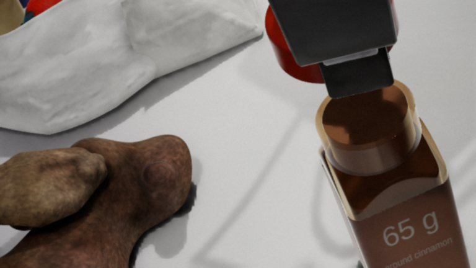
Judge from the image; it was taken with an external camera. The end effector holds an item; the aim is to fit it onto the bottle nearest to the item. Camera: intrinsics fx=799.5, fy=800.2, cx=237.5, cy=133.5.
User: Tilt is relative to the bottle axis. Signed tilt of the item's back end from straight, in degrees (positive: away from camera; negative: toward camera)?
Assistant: -5°
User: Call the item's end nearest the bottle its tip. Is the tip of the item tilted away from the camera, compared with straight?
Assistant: Yes
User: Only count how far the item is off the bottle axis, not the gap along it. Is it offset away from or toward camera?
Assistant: Away
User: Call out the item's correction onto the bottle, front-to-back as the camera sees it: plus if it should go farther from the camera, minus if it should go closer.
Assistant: -3 mm
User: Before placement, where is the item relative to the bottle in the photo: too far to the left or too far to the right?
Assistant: It's too far to the left.
